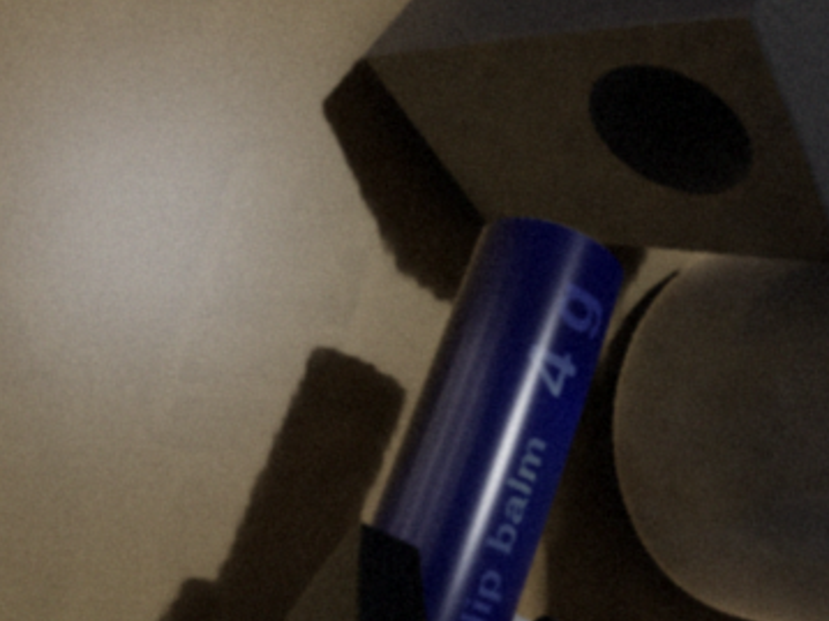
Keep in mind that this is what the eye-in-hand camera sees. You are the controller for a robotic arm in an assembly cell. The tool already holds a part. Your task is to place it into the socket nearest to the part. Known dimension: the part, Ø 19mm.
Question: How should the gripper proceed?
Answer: Tilt the part's rear end 10.7° left and 2.2° toward the camera, pivoting on its leading end. Move the part 5 mm right. Then push it straight in.
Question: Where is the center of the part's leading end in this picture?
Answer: (552, 254)
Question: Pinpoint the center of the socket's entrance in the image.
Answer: (668, 133)
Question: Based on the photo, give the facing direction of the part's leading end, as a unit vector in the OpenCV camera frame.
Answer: [0.31, -0.86, 0.41]
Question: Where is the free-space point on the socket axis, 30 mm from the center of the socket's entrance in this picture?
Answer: (573, 302)
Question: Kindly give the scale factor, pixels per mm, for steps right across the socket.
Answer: 7.2
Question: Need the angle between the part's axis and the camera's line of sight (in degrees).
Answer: 65.0°
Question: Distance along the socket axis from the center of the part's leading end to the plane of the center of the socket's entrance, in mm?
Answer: 25 mm
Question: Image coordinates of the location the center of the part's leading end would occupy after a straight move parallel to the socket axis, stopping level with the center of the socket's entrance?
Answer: (632, 121)
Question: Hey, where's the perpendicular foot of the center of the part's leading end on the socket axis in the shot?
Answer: (591, 269)
